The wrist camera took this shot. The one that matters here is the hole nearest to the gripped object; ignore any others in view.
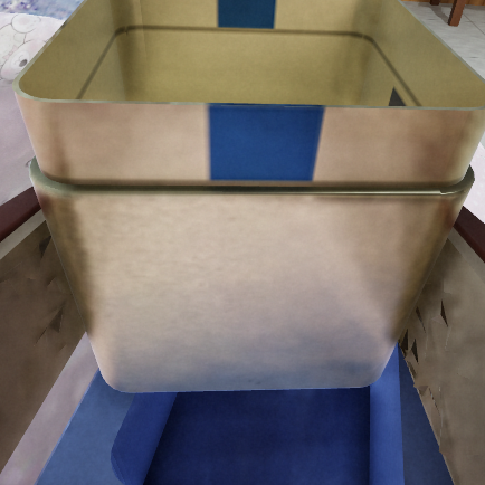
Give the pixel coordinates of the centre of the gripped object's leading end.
(242, 275)

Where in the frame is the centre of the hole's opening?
(272, 374)

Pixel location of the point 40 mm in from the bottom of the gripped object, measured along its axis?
(251, 89)

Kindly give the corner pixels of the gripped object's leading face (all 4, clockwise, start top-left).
(140, 199), (336, 200), (392, 388), (93, 395)

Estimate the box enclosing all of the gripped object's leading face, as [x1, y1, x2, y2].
[93, 199, 392, 395]

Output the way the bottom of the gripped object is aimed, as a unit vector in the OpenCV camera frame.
[-0.05, 0.76, 0.64]

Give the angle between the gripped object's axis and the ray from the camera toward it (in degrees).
39.7°

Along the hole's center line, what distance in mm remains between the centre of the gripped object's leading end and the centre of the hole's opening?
13.9 mm

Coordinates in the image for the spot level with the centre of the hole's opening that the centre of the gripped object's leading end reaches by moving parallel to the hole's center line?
(241, 318)

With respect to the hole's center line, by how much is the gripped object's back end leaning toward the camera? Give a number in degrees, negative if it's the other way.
1.6

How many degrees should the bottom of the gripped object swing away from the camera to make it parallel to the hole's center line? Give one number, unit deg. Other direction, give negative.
-1.6

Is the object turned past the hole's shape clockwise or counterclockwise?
counterclockwise

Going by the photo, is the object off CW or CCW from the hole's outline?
It's off 15.4° CCW.

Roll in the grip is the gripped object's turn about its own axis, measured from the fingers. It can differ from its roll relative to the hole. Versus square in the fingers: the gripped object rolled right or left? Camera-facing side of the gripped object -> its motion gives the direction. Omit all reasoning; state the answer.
Right

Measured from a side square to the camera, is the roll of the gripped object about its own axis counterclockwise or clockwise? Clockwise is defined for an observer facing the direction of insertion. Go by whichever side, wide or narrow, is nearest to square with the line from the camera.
Counterclockwise

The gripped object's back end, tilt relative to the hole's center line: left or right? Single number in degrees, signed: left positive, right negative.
-1.0

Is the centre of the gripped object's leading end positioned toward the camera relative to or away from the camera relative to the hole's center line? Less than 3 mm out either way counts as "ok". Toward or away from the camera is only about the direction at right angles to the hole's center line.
Away

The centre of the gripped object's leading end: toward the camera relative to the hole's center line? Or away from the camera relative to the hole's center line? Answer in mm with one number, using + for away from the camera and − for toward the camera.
12.6
